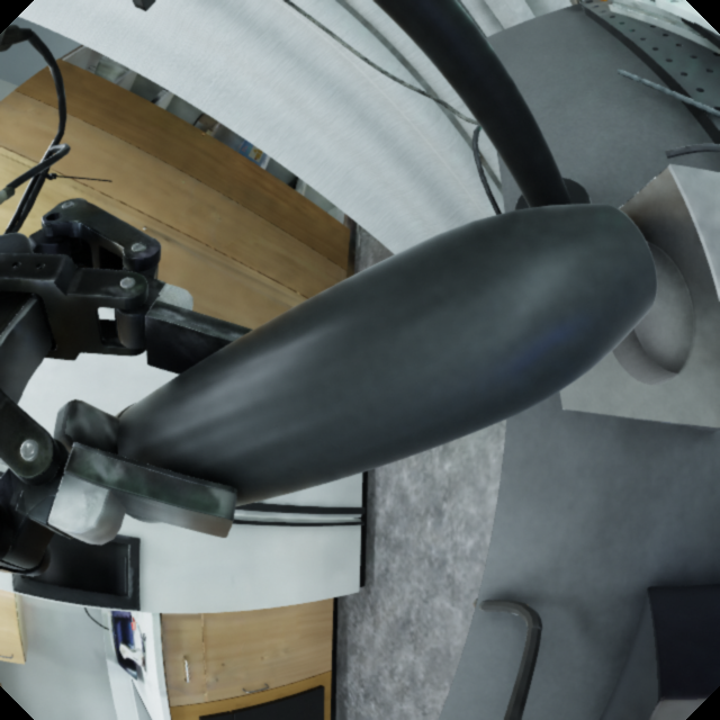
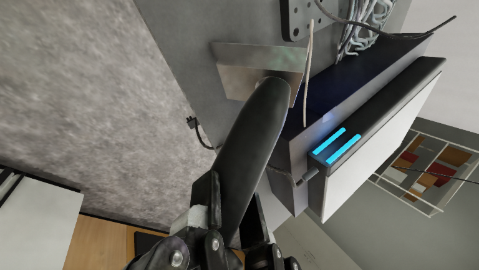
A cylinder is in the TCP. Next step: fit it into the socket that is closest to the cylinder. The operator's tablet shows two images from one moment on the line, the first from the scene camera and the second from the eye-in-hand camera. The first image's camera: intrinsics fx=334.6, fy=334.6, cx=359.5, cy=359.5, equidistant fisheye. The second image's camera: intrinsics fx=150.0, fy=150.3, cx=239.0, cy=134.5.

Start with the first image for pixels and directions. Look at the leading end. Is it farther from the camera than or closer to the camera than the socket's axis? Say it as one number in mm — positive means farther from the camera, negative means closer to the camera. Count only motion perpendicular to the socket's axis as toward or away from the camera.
-3.1

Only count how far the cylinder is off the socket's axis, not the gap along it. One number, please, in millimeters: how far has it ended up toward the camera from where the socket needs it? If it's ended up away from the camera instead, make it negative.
+3.1 mm

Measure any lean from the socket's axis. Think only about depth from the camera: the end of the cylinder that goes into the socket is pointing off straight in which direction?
Toward the camera

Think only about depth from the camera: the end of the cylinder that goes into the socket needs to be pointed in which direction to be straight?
Away from the camera

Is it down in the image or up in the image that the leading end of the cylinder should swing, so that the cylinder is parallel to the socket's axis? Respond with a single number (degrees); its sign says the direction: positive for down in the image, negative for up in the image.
12

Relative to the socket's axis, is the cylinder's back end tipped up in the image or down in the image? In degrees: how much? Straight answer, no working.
Down, 12°
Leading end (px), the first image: (623, 257)
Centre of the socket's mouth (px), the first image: (640, 313)
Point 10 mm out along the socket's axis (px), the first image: (610, 320)
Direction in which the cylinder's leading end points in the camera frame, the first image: [0.88, -0.39, -0.28]
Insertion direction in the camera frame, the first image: [0.97, -0.21, -0.08]
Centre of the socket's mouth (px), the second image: (272, 89)
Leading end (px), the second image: (277, 85)
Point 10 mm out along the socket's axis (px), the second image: (270, 97)
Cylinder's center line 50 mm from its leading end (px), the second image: (253, 134)
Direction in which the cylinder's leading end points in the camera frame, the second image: [0.44, -0.89, 0.15]
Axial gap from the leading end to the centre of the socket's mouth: 4.7 mm
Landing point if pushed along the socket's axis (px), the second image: (278, 81)
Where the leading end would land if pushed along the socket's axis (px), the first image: (637, 256)

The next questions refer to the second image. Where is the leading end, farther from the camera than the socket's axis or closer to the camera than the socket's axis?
Closer
